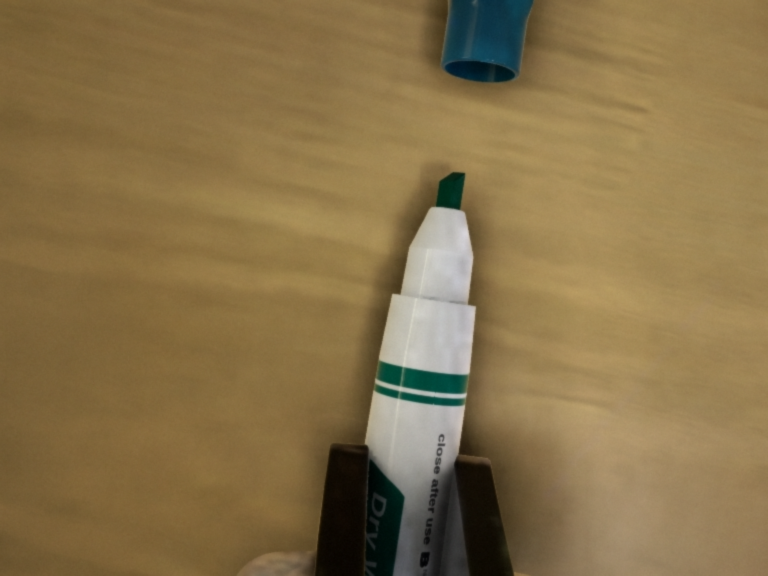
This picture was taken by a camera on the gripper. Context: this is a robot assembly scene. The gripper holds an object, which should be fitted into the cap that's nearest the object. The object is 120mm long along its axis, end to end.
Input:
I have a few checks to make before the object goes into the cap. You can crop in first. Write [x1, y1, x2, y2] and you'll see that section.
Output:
[290, 0, 670, 380]
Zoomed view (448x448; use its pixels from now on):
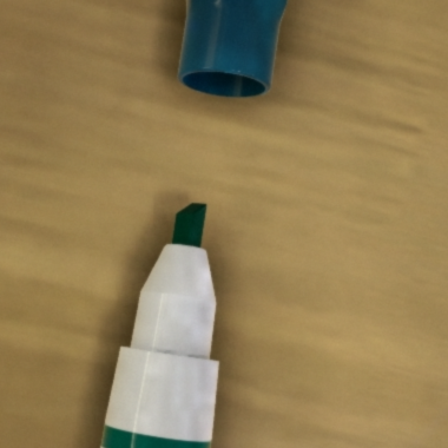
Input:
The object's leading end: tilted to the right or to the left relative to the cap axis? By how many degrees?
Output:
0°
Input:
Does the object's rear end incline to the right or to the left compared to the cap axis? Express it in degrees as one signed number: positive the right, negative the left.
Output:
0
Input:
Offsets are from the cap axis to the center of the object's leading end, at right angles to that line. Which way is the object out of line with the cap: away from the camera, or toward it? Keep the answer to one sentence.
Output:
It is out of line away from the camera.
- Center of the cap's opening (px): (223, 84)
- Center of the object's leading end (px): (195, 201)
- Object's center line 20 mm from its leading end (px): (176, 326)
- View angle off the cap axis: 74°
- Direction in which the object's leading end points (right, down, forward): [0.15, -0.99, 0.00]
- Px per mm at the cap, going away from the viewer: 1.8
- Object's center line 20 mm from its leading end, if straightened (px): (177, 326)
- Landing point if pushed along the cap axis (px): (212, 87)
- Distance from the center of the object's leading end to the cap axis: 2.7 mm
